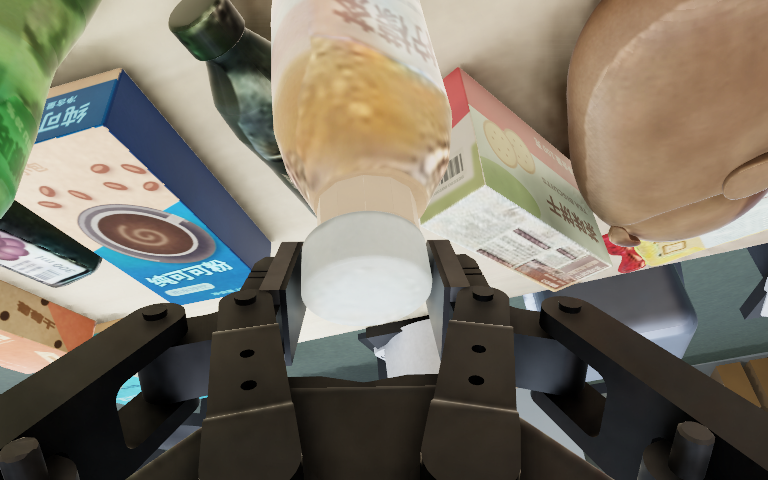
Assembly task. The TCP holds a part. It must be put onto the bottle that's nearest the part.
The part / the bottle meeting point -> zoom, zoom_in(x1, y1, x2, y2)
zoom_in(300, 140, 530, 370)
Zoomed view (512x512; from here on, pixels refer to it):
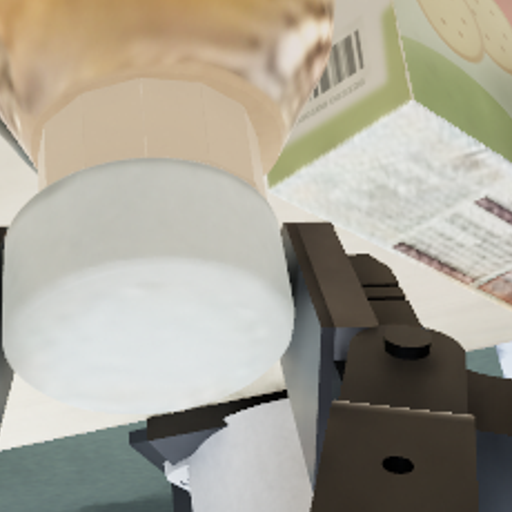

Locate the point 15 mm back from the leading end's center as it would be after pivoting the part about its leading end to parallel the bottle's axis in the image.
[148, 341]

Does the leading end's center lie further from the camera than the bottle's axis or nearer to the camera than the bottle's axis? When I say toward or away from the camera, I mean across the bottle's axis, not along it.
nearer

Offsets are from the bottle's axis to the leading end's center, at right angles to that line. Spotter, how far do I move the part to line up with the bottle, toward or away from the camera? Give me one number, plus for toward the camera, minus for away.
-2.1 mm

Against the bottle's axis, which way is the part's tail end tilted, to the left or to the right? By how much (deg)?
right, 1 degree

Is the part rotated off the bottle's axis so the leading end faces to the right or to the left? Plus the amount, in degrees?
left, 1 degree

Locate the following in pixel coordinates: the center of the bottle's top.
[154, 223]

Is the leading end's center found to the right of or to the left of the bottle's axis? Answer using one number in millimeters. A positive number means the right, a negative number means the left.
-2.0

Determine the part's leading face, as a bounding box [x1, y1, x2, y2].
[4, 154, 278, 320]

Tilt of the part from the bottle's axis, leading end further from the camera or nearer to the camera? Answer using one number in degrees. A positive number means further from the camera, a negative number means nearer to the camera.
5

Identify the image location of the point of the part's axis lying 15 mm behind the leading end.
[149, 335]

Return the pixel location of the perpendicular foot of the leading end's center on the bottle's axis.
[156, 252]

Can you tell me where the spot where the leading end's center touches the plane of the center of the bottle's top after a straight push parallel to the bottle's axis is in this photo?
[140, 216]

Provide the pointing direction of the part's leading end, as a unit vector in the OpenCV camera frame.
[-0.09, -0.79, 0.61]

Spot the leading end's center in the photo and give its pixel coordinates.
[142, 245]
